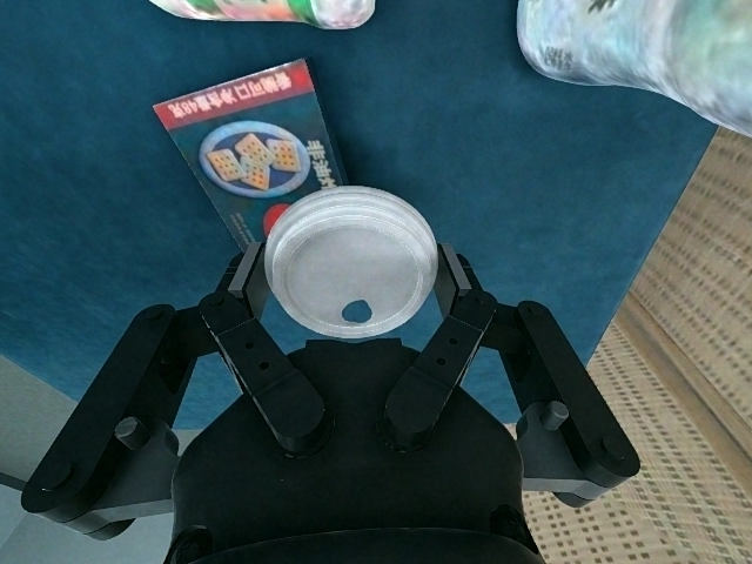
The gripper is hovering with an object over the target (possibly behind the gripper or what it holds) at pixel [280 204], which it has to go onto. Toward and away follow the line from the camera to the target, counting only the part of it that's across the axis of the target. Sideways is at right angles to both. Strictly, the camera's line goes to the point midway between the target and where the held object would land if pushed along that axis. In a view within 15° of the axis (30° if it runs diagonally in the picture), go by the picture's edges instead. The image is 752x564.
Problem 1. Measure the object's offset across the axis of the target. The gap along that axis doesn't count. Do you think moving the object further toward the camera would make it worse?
Yes
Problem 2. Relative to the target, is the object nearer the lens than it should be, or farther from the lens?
Nearer
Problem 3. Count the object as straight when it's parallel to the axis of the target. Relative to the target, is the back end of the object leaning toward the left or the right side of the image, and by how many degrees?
Toward the right side, 5 degrees
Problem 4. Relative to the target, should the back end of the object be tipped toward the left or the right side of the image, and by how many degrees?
Toward the left side, 5 degrees
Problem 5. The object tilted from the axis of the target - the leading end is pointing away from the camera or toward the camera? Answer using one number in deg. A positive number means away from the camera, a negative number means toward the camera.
+4
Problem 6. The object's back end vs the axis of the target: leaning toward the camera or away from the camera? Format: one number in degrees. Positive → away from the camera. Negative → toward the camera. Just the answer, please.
-4
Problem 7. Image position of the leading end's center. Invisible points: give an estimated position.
[353, 268]
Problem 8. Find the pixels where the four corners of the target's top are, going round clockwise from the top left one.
[149, 103], [305, 57], [371, 274], [265, 290]
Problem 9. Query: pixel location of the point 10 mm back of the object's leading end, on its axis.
[353, 281]
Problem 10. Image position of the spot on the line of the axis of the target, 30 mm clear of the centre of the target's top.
[267, 226]
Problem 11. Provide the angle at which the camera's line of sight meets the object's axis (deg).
37°
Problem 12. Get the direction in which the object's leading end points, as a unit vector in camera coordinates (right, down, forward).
[-0.07, -0.63, 0.77]
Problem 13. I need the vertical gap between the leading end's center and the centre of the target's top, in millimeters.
76 mm
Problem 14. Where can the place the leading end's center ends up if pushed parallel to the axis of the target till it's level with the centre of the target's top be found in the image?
[363, 199]
